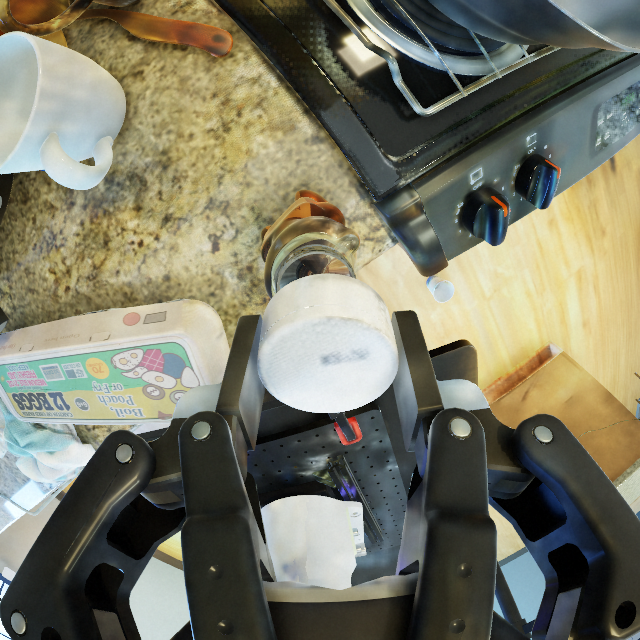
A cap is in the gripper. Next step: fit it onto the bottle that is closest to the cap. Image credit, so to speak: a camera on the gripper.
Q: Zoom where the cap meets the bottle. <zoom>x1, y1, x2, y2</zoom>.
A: <zoom>200, 200, 450, 450</zoom>
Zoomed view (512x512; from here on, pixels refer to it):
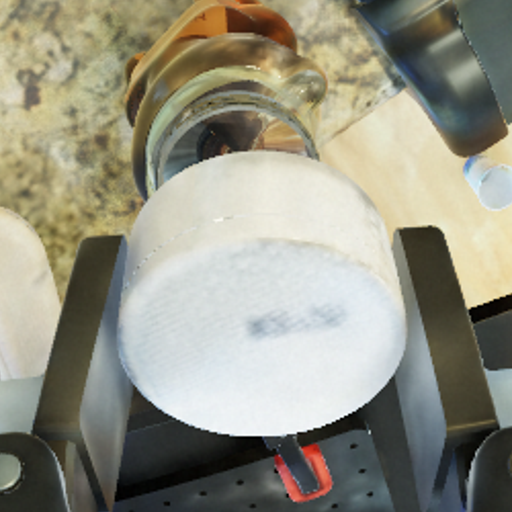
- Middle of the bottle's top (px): (239, 185)
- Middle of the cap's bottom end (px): (259, 264)
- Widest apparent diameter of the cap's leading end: 261 px
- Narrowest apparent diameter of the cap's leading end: 203 px
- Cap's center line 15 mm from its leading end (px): (262, 332)
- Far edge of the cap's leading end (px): (282, 351)
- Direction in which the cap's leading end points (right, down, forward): [-0.01, -0.61, 0.79]
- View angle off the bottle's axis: 21°
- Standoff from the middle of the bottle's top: 33.5 mm
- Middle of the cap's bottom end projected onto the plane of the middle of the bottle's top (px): (240, 187)
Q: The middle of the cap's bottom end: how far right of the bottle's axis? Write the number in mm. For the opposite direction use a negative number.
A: 0.0
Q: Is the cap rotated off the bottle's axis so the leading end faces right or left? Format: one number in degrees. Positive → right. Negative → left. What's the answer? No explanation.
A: 7
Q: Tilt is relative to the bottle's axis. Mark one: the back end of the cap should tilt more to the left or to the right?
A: right
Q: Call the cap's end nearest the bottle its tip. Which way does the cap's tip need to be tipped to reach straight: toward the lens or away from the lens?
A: Away from the lens, by 11°.
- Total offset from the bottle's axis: 0.3 mm
